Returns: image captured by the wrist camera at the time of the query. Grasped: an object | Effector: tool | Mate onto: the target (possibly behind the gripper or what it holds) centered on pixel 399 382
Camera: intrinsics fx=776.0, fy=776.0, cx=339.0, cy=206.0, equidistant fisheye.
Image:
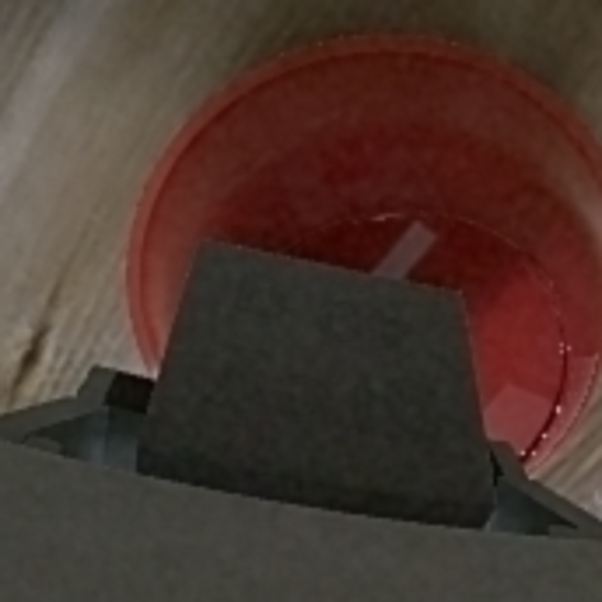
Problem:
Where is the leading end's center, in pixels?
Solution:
(305, 362)
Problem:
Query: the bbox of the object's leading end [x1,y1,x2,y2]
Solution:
[171, 235, 463, 459]
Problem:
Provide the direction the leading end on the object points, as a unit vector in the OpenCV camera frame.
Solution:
[0.02, -0.52, 0.85]
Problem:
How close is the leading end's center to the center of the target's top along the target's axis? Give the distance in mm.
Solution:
23.0 mm
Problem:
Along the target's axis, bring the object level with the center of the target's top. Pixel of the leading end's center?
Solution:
(307, 317)
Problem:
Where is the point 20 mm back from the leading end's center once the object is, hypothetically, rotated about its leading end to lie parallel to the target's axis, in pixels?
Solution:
(302, 411)
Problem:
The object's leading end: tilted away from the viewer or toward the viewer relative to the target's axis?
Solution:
Toward
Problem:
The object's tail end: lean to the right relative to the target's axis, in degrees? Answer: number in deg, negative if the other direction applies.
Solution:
-3
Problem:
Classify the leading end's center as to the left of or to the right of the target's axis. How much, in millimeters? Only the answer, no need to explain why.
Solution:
21.4 mm left
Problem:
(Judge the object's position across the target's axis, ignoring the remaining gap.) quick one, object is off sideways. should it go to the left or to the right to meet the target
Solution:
to the right
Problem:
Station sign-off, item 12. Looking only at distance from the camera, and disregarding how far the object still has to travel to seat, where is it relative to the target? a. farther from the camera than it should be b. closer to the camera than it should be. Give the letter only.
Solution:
b
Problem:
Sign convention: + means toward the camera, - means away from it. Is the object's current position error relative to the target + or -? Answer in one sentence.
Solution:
The error is +.
